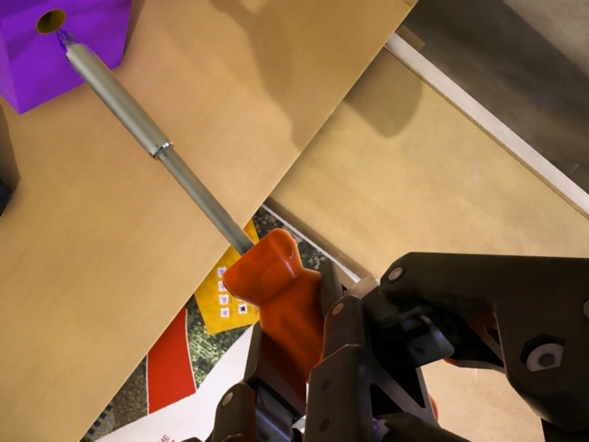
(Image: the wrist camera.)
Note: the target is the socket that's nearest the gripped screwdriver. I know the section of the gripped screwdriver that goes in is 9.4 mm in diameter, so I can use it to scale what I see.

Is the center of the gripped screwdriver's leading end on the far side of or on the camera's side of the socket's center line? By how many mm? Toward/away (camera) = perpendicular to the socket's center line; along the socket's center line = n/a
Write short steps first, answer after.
Leading end at (56, 29), socket at (51, 21)
Gap along the axis ≈ 4.6 mm
Pushed straight in, it lands at (46, 18)
Its miss has a component of 5.5 px towards the camera
Scale that way ≈ 1.77 px/mm
Offset = 5.5 / 1.77 = 3.1 mm
So: Camera's side, 3.1 mm
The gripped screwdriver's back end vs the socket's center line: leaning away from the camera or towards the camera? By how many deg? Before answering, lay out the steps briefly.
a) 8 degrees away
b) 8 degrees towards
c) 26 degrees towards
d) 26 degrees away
Leading end at (56, 29)
50 mm back along its center line: (149, 136)
If it were straight, that would be at (155, 139)
The difference has a component of 4.7 px towards the camera
At about 0.68 px/mm, that's 4.7 / 0.68 = 6.9 mm
Its back end leans asin(6.9 / 50) = 8° that way, so its leading end points away from the camera
So: b
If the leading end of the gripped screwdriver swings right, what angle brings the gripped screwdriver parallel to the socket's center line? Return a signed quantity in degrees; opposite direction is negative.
-1
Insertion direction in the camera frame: [-0.65, -0.75, -0.14]
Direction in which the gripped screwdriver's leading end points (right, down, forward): [-0.66, -0.75, 0.00]
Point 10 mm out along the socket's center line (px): (71, 44)
